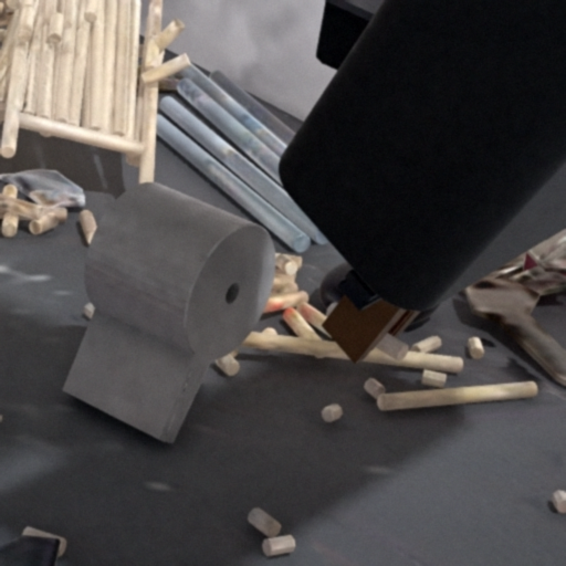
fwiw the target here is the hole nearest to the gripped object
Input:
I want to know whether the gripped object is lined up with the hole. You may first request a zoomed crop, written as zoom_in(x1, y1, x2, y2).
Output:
zoom_in(180, 130, 480, 430)
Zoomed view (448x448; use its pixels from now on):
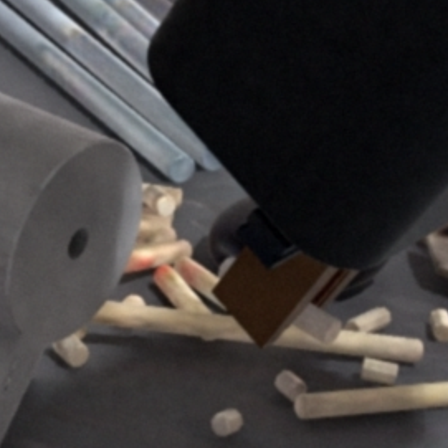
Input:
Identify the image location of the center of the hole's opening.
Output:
(78, 243)
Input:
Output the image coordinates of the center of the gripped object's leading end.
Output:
(225, 268)
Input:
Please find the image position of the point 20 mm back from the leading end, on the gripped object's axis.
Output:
(317, 323)
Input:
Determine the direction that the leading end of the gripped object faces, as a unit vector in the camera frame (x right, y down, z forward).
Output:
[-0.77, -0.46, 0.45]
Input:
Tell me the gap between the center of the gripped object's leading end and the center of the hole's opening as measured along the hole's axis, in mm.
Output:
29 mm
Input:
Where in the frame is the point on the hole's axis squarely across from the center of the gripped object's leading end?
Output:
(210, 302)
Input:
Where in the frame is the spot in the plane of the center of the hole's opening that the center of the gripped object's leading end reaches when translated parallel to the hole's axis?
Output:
(93, 210)
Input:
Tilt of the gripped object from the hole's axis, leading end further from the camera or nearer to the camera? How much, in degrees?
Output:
nearer, 3°
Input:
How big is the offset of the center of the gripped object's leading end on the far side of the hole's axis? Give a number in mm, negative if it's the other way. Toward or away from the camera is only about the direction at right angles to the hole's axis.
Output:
0
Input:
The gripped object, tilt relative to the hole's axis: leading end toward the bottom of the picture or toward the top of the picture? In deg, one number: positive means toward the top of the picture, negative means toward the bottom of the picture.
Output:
+7
